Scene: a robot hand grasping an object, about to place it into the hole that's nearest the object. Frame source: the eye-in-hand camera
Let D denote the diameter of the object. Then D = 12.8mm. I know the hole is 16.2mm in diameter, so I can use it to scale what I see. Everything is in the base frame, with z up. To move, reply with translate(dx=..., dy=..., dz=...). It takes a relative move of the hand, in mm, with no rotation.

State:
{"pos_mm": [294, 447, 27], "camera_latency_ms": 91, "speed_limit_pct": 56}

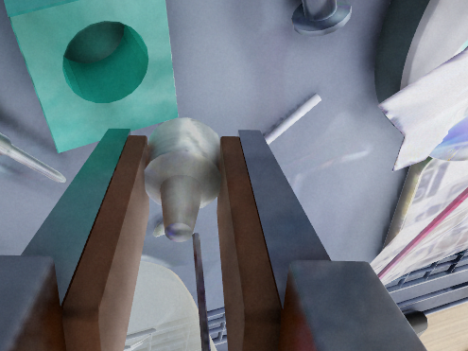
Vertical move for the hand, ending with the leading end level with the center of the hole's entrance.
translate(dx=0, dy=0, dz=-19)
